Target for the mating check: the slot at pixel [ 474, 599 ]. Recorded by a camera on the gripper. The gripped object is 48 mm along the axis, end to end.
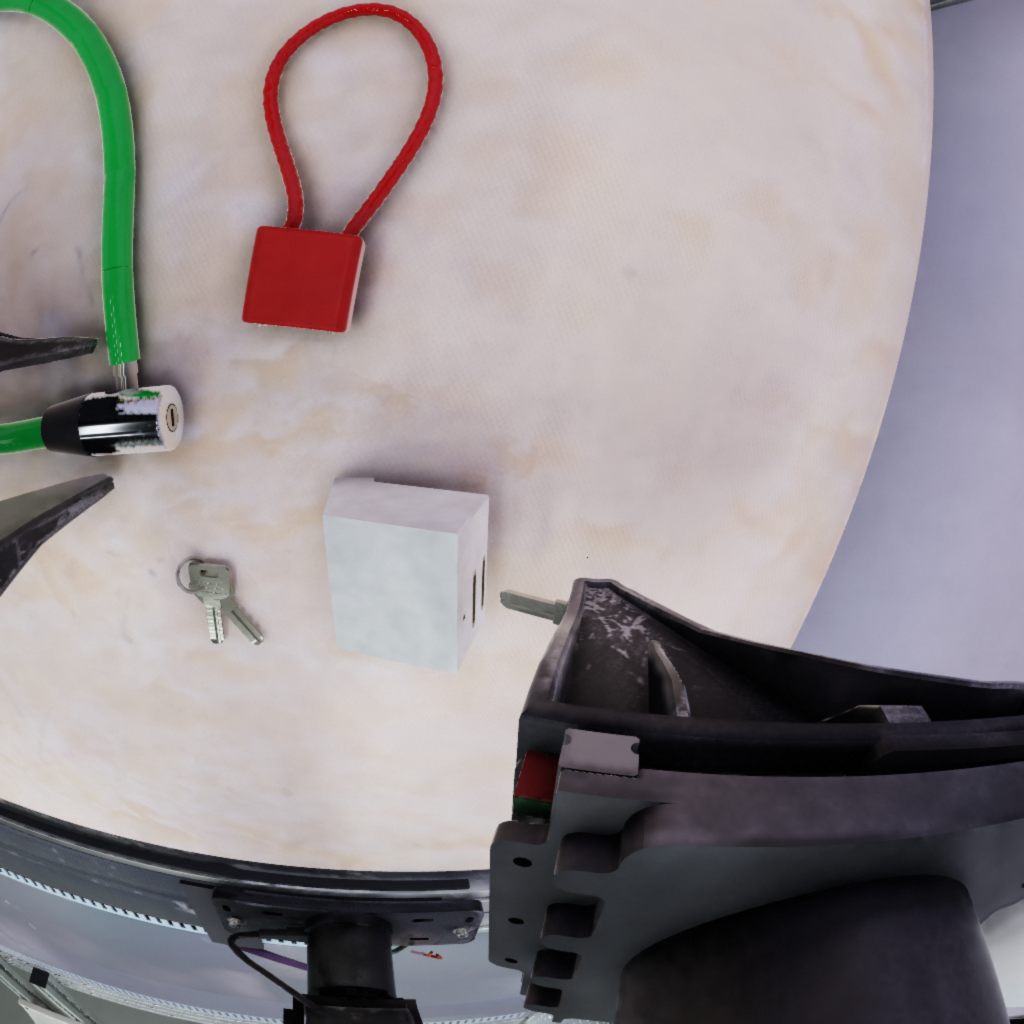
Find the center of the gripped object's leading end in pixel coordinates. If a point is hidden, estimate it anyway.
x=500, y=596
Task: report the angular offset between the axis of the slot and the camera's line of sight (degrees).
77
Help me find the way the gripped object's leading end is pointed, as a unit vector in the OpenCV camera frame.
[-0.90, -0.18, 0.39]
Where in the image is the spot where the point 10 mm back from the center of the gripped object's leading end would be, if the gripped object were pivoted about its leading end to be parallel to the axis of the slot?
x=532, y=601
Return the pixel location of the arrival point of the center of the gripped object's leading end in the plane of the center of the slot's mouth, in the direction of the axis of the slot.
x=469, y=591
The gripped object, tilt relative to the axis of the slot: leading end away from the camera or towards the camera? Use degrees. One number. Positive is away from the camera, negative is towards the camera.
12
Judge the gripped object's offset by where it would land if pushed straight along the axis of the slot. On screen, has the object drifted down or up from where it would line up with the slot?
Up
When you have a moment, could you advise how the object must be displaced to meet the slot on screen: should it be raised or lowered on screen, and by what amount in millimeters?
Lowered, 2 mm
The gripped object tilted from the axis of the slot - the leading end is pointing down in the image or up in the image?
up
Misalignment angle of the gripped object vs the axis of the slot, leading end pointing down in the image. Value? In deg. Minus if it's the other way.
-6
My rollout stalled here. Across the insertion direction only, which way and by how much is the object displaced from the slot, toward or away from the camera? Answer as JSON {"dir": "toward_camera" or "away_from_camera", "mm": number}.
{"dir": "toward_camera", "mm": 8}
